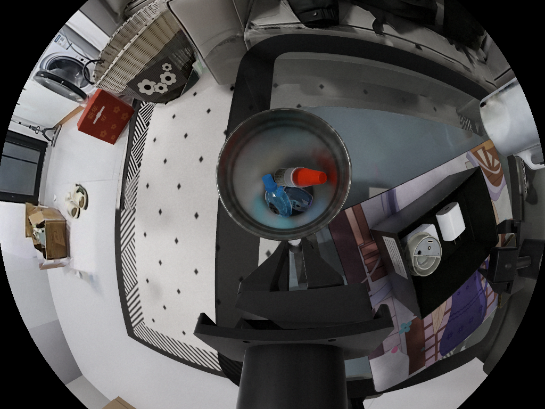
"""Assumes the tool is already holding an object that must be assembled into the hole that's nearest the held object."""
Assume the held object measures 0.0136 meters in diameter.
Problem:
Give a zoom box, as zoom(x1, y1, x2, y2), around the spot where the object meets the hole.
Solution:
zoom(240, 210, 340, 310)
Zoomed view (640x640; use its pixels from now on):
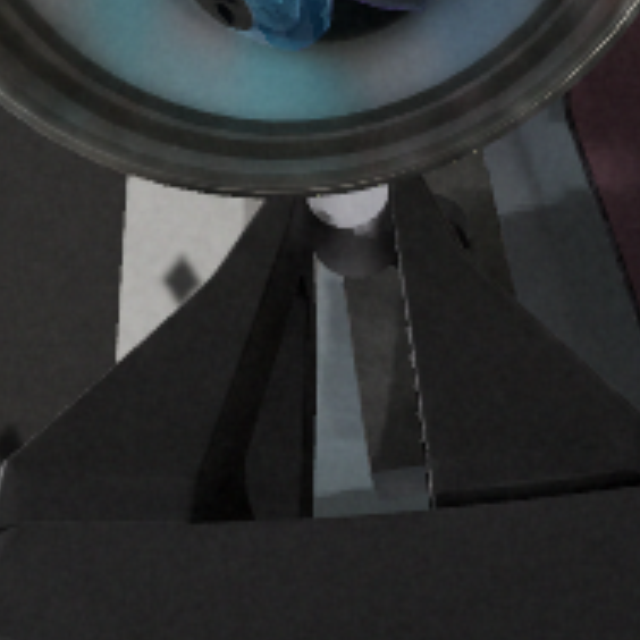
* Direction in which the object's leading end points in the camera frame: [0.21, 0.61, 0.77]
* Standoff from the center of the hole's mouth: 24 mm
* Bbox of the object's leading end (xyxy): [312, 195, 405, 277]
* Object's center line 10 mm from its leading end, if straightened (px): (352, 205)
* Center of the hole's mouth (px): (424, 233)
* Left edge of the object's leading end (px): (312, 243)
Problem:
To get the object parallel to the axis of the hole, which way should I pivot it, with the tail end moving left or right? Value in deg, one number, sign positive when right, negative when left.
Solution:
0.8
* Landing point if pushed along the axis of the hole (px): (371, 297)
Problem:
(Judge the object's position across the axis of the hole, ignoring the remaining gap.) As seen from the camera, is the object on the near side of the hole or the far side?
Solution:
near
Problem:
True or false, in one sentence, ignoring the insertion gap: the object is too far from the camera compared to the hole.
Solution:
False, it is not too far from the camera.
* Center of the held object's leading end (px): (358, 235)
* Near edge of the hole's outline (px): (431, 275)
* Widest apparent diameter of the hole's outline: 93 px
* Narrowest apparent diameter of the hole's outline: 82 px
